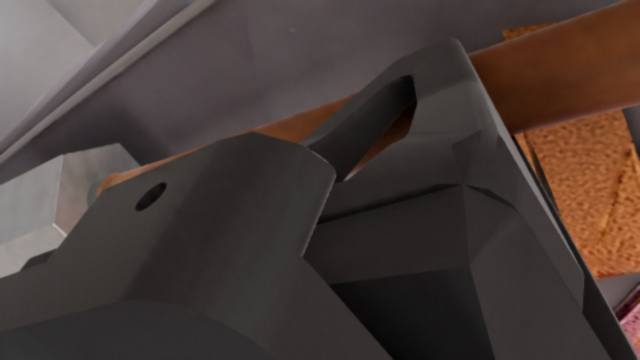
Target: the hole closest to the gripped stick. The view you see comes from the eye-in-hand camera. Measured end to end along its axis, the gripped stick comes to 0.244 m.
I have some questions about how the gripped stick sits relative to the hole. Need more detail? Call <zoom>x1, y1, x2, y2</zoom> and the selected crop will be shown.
<zoom>70, 140, 200, 270</zoom>
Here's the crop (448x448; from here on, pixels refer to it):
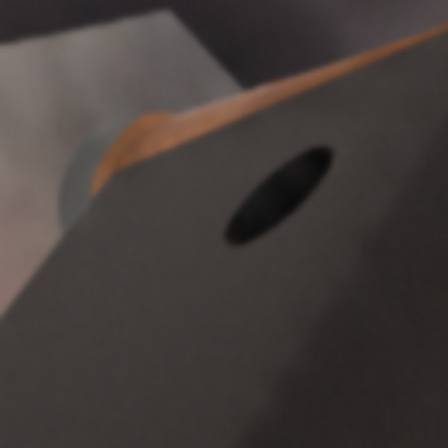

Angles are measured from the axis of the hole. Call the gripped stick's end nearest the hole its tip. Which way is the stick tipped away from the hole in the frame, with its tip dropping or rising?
rising

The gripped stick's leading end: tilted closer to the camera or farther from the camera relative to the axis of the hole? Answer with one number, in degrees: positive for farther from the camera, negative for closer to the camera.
+7

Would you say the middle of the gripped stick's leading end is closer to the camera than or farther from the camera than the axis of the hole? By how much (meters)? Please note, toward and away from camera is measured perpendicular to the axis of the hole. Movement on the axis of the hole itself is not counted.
farther, 0.0002 m

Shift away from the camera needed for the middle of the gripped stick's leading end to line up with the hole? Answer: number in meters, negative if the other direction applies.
-0.0002

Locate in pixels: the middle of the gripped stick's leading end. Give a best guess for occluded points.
[173, 218]

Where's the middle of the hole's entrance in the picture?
[148, 224]

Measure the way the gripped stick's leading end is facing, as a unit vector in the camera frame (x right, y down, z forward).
[-0.73, 0.18, 0.66]

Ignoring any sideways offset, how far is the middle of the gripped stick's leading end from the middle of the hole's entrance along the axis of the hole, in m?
0.0034 m

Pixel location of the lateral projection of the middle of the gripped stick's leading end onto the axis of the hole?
[170, 215]

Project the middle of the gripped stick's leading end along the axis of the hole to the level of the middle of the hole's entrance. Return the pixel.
[151, 226]
